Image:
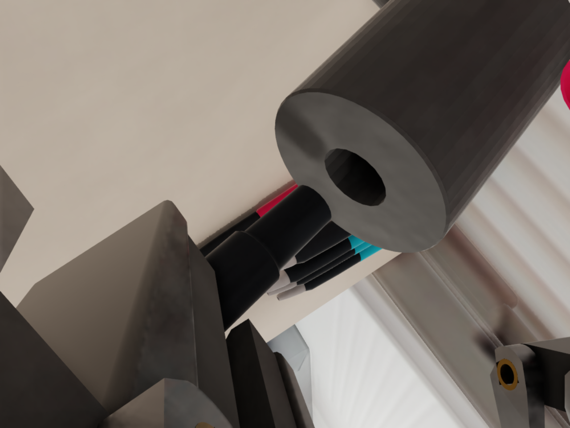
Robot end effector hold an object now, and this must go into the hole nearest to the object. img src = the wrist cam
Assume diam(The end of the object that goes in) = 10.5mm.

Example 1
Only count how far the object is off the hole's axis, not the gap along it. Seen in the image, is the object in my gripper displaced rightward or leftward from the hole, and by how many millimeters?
Leftward, 2 mm
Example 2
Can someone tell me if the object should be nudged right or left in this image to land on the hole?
It should be nudged right.
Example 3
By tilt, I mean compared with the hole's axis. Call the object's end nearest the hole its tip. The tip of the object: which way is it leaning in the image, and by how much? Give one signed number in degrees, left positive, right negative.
-5°
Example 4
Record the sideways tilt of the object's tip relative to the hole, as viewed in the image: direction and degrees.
Right, 5°
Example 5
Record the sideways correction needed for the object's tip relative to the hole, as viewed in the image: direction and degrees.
Left, 5°
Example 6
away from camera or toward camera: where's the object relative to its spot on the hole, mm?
away from camera, 2 mm
